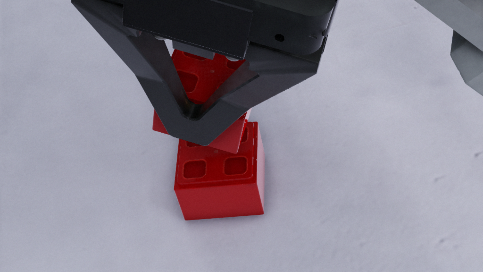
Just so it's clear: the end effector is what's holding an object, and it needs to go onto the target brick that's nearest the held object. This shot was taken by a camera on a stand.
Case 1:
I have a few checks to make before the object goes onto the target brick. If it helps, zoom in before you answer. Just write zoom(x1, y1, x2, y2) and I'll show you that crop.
zoom(100, 40, 290, 230)
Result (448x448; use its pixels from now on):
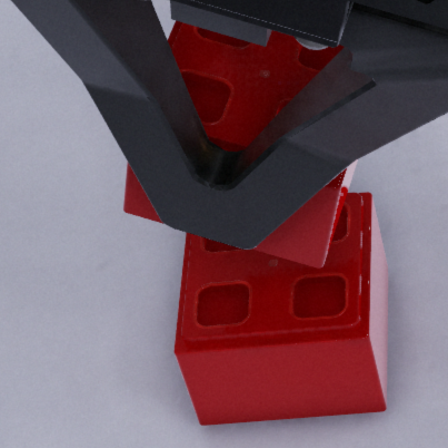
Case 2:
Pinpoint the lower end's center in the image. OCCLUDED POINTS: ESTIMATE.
(249, 164)
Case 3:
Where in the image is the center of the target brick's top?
(272, 262)
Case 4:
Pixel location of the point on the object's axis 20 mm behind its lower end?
(264, 77)
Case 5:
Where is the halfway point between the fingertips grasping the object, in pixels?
(246, 140)
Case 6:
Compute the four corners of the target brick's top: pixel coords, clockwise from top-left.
(192, 205), (362, 189), (359, 324), (178, 339)
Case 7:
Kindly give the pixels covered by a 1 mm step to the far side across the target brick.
4.6
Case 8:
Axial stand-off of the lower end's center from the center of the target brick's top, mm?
20.7 mm
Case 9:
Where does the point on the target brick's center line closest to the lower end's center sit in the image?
(247, 173)
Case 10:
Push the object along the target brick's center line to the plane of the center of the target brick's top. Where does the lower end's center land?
(274, 253)
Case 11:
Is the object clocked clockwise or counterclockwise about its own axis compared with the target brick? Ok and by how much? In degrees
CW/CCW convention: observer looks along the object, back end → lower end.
Clockwise, 13°
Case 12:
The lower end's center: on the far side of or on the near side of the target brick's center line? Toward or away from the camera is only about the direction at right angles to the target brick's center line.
Far side
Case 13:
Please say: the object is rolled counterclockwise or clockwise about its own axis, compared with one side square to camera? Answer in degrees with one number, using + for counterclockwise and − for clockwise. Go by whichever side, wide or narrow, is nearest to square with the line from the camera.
-9
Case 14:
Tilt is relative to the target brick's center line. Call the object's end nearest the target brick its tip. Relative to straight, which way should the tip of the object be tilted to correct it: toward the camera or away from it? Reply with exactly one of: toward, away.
toward
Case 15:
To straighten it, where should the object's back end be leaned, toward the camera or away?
It should be leaned away from the camera.
